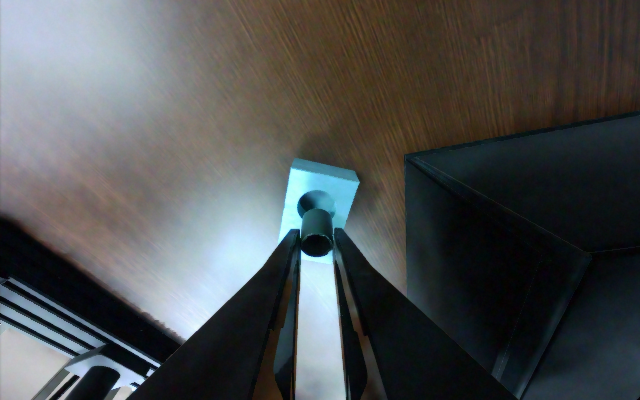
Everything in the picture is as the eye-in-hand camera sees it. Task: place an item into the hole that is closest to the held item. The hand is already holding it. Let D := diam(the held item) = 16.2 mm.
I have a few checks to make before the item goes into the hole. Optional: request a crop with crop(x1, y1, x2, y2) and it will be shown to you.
crop(270, 180, 370, 280)
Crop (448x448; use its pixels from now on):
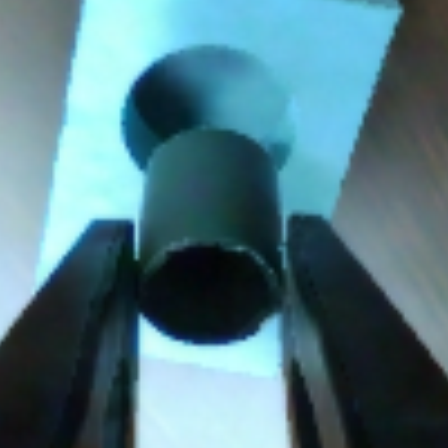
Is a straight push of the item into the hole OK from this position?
Not yet. Swing the item's rear end 6° closer to the camera, pivoting on its leading end. Move the item 5 mm closer to the camera. Then slide it straight in.
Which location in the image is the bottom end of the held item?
(211, 179)
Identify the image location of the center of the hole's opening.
(209, 126)
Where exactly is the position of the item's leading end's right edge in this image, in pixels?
(278, 181)
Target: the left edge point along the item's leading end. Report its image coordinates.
(144, 178)
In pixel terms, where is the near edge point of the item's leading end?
(213, 124)
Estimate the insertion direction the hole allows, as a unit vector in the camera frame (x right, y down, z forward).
[0.00, -0.45, 0.89]
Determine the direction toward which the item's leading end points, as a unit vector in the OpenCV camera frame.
[0.00, -0.54, 0.84]
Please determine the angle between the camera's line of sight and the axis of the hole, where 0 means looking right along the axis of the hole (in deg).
29
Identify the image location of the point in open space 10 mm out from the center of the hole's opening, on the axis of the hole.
(208, 169)
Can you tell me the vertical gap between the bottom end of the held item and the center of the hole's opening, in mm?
4
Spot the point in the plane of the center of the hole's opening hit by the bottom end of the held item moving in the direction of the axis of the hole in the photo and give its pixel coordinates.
(212, 161)
